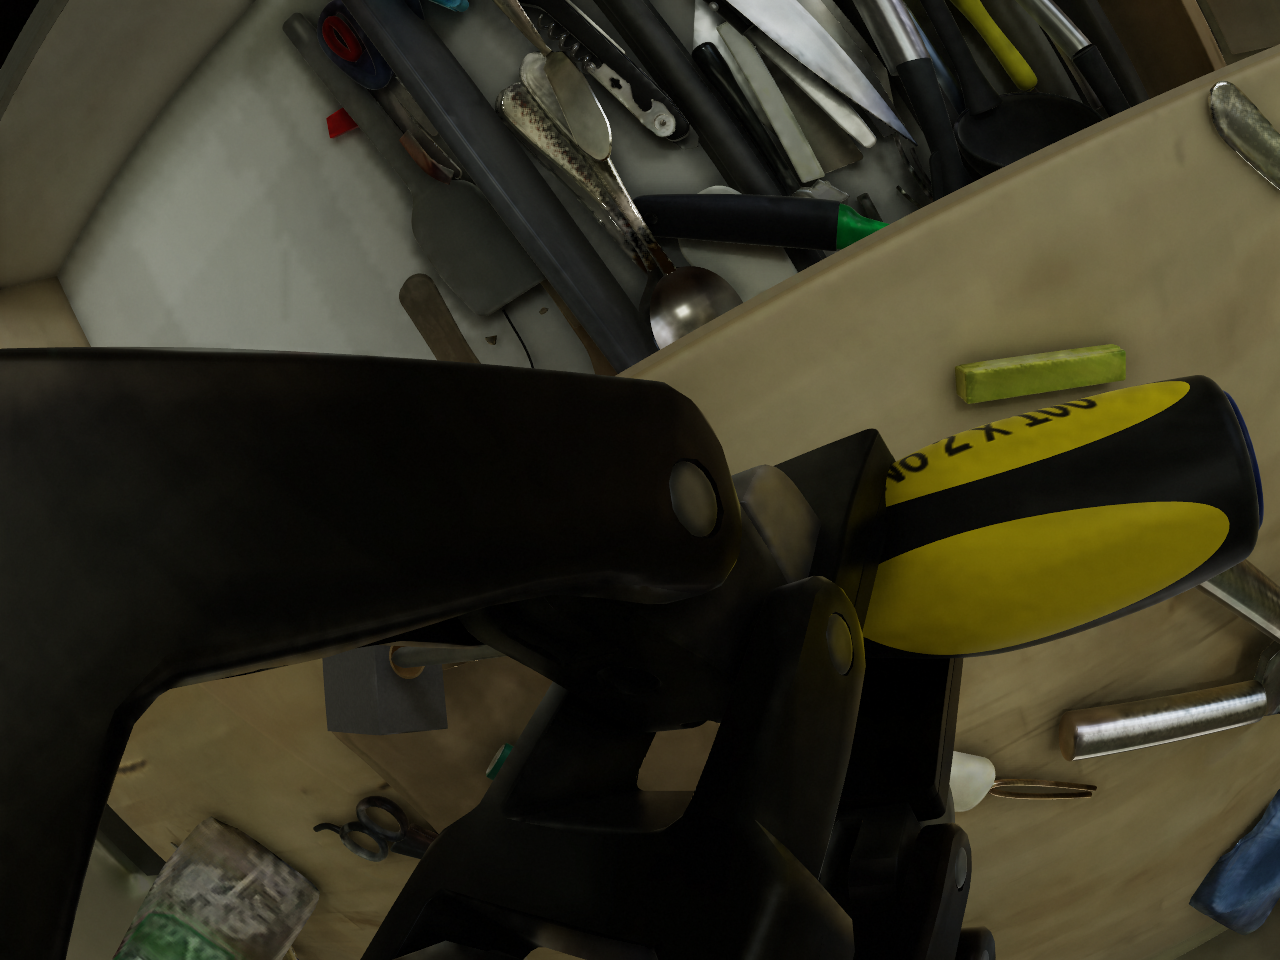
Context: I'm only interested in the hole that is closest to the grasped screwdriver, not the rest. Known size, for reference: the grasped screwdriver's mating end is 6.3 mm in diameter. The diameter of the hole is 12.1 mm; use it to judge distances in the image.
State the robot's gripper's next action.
Swing the grasped screwdriver's tail end 6° further from the camera, pivoting on its leading end. Move the grasped screwdriver 6.5 mm further from the camera. Then slide it straight in.
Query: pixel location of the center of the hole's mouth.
[407, 657]
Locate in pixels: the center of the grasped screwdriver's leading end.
[393, 658]
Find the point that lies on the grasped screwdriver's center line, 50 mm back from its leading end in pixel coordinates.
[484, 646]
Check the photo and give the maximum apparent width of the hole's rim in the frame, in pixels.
39 px
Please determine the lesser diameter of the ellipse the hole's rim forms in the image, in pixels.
32 px
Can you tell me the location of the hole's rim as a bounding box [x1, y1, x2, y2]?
[391, 637, 423, 676]
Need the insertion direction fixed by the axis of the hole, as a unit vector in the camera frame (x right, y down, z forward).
[-0.80, 0.26, 0.54]
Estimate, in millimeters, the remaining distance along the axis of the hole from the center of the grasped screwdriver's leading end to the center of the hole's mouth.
1.6 mm
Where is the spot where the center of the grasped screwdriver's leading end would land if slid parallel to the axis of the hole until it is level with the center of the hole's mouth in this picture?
[390, 659]
